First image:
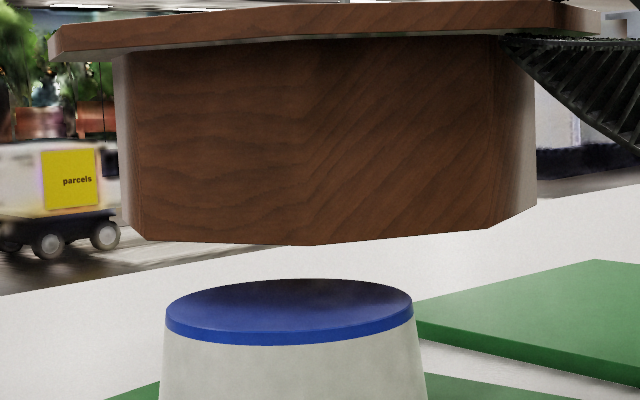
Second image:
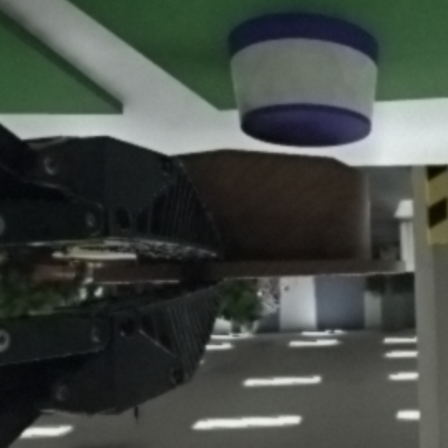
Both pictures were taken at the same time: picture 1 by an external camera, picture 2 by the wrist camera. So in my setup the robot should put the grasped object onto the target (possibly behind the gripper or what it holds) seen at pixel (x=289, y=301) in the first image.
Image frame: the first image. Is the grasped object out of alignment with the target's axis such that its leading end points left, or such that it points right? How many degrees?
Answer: 1° right
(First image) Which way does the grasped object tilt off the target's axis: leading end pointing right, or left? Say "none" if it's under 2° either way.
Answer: none
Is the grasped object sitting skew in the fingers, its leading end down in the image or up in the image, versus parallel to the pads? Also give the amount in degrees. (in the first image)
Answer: 88° down
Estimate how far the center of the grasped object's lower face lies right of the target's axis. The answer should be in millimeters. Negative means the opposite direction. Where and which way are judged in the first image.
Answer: 10.3
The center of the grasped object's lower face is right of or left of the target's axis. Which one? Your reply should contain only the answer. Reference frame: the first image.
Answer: Right
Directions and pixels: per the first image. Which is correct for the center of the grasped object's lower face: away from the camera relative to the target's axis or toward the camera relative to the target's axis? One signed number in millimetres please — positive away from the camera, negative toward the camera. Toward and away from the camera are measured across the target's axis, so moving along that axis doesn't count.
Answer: 31.1
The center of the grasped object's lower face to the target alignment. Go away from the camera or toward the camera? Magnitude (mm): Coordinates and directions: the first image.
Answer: 31.1 mm toward
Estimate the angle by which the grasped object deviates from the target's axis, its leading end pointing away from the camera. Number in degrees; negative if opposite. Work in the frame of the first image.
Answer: 0
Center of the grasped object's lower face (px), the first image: (326, 212)
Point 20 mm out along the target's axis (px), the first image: (286, 219)
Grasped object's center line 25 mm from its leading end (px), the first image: (322, 120)
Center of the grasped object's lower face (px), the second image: (253, 176)
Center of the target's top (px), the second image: (307, 131)
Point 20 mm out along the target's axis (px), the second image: (308, 174)
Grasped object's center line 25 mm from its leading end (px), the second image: (255, 227)
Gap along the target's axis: 17.3 mm
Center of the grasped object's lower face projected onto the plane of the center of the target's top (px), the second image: (252, 141)
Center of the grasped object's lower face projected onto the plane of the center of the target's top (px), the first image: (328, 275)
